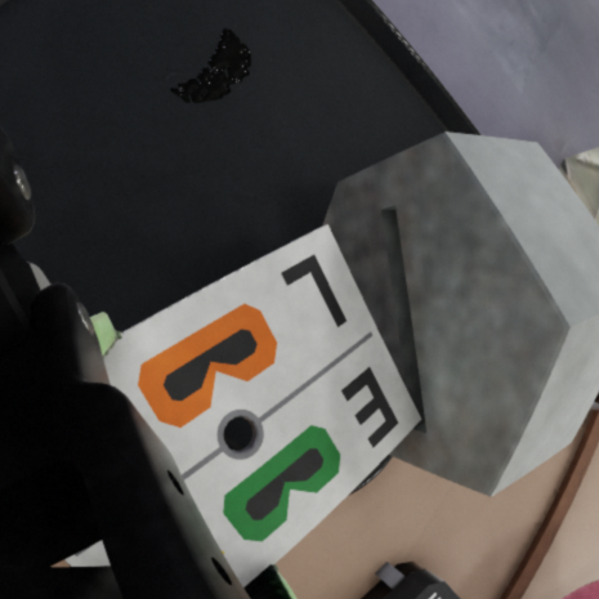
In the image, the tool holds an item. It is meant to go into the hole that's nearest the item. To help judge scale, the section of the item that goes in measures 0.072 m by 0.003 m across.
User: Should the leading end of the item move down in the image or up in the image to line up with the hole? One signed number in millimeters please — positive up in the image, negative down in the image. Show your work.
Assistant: Leading end at (374, 328), hole at (404, 323)
Gap along the axis ≈ 11.9 mm
Pushed straight in, it lands at (404, 321)
Its miss has a component of 1.1 px up in the image
Scale that way ≈ 3.02 px/mm
Offset = 1.1 / 3.02 = 0.4 mm
So: -0.4
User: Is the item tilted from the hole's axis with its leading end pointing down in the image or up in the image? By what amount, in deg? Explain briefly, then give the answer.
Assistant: Leading end at (374, 328)
50 mm back along its center line: (253, 422)
If it were straight, that would be at (220, 362)
The difference has a component of 64.8 px down in the image
At about 3.8 px/mm, that's 64.8 / 3.8 = 17.1 mm
Its rear end leans asin(17.1 / 50) = 20° that way, so its leading end points up in the image
So: 20 degrees up
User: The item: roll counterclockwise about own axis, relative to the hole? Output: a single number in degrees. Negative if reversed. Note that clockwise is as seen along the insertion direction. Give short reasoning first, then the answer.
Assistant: Across its leading end, its midline runs from (326, 225) to (418, 418)
Matched to the hole, that would run from (329, 224) to (414, 417)
So it's rolled about 3° counterclockwise
So: 3
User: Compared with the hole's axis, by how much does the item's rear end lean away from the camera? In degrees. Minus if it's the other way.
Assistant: -8
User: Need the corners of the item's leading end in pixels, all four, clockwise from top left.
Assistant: (323, 227), (328, 224), (421, 418), (415, 418)
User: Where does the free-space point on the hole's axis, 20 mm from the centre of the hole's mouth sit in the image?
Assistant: (352, 335)
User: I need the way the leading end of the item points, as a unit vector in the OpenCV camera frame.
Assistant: [0.61, -0.40, 0.68]
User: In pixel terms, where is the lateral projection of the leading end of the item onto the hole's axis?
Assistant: (374, 330)
